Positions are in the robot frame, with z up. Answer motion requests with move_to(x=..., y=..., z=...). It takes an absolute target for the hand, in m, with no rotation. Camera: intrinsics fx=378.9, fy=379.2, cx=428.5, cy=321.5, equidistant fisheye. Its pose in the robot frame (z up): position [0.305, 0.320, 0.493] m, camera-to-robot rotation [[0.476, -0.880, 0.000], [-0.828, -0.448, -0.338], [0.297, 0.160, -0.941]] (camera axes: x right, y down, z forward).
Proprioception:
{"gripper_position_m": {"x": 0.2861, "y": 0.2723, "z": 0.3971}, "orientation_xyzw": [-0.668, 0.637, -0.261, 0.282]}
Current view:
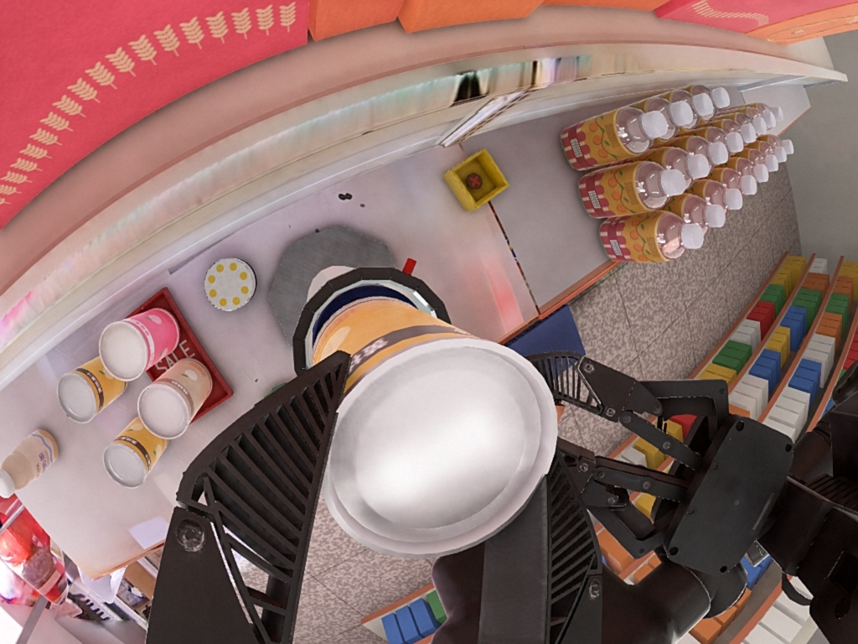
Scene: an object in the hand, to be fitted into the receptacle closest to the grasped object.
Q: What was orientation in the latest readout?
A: [-0.668, 0.637, -0.261, 0.282]

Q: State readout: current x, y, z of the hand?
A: {"x": 0.2861, "y": 0.2723, "z": 0.3971}

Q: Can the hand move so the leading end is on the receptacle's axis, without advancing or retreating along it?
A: move_to(x=0.2903, y=0.2745, z=0.3971)
